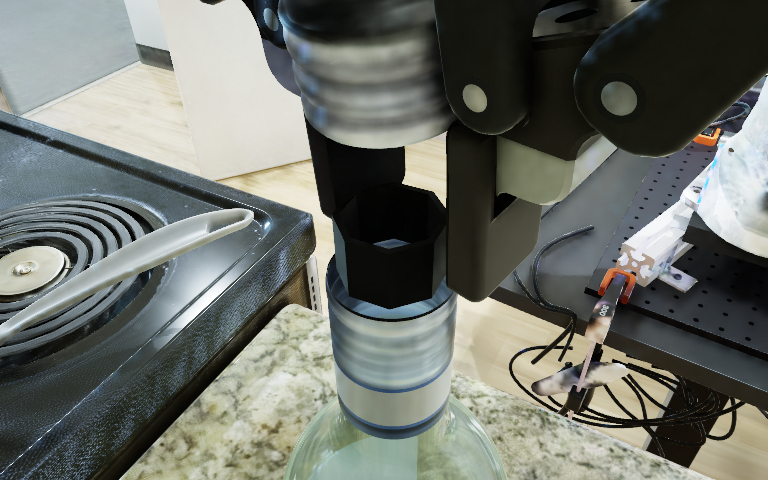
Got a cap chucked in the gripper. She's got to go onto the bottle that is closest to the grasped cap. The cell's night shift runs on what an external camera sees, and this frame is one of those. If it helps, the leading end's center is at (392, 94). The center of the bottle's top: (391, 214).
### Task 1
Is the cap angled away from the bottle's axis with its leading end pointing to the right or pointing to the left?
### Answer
Right
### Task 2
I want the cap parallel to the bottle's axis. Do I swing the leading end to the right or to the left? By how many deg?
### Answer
6° left
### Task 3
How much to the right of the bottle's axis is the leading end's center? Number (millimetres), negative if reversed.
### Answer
0
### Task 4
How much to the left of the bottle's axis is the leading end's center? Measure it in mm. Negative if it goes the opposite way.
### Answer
0
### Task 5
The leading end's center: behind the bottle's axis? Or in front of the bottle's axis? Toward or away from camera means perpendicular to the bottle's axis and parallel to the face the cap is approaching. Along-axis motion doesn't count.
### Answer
In front
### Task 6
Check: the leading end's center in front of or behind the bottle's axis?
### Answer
In front
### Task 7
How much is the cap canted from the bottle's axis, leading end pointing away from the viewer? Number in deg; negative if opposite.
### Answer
7
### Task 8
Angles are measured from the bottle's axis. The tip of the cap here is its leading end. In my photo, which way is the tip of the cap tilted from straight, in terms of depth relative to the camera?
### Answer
Away from the camera
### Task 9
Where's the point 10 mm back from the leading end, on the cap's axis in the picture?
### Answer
(384, 38)
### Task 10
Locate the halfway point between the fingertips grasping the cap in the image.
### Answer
(426, 227)
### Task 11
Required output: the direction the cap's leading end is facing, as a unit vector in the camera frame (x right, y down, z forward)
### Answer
[0.13, 0.69, 0.72]
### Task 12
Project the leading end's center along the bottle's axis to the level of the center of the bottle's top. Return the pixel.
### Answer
(393, 231)
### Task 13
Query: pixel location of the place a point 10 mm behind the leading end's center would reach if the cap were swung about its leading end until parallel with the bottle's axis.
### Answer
(391, 34)
